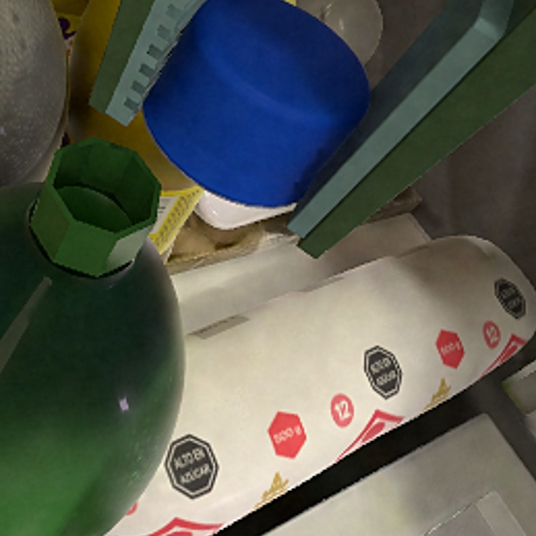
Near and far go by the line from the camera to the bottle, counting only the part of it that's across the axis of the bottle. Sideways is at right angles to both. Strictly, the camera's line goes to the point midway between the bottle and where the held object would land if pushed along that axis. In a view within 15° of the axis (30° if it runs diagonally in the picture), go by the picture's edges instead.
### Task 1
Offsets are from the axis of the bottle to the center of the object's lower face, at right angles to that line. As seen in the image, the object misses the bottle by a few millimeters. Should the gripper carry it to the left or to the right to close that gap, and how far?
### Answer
To the left, 15 mm
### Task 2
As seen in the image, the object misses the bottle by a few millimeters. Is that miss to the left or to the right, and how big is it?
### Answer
To the right, 15 mm
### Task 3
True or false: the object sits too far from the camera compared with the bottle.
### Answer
False
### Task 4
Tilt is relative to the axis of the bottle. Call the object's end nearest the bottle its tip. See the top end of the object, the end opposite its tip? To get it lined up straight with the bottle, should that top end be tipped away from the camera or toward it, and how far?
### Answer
Toward the camera, 4 degrees.
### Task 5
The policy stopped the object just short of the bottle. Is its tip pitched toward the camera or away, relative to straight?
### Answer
Its tip is pitched toward the camera.
